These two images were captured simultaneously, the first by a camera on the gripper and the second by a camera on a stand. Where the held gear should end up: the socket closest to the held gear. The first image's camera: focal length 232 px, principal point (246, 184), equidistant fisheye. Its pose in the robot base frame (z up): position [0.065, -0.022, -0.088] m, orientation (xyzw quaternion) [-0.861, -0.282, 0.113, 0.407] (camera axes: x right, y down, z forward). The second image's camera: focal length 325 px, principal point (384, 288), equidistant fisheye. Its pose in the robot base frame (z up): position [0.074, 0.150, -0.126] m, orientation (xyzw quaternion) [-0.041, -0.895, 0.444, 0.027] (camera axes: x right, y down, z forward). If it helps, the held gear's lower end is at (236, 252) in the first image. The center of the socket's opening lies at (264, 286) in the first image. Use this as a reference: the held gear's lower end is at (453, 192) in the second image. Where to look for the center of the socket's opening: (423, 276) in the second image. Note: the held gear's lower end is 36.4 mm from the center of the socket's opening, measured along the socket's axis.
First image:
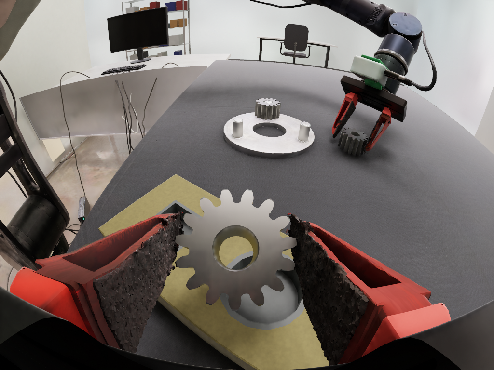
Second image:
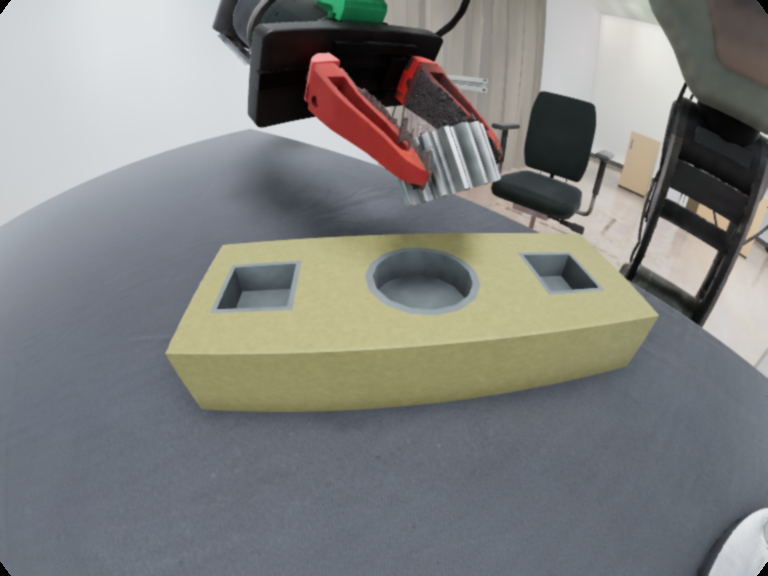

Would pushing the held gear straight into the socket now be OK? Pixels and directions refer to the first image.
No. Tilt the held gear's rear end 3.7 deg left and 29.3 deg away from the camera, pivoting on its leading end. Shift the held gear 16.0 mm right and 2.5 mm away from the camera. Then push it straight in.
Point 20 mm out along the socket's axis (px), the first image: (268, 269)
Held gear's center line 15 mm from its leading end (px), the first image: (235, 250)
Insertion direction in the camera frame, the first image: [-0.04, 0.77, 0.64]
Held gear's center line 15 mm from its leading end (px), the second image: (442, 159)
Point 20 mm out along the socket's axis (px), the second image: (426, 237)
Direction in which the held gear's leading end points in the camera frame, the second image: [0.32, 0.92, 0.24]
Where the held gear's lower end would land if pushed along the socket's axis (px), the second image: (444, 263)
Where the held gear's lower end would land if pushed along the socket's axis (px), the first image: (236, 287)
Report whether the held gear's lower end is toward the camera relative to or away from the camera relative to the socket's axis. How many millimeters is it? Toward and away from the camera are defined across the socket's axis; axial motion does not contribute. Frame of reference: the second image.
13.2 mm away
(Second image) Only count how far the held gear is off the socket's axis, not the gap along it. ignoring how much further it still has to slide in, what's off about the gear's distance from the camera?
it's too far
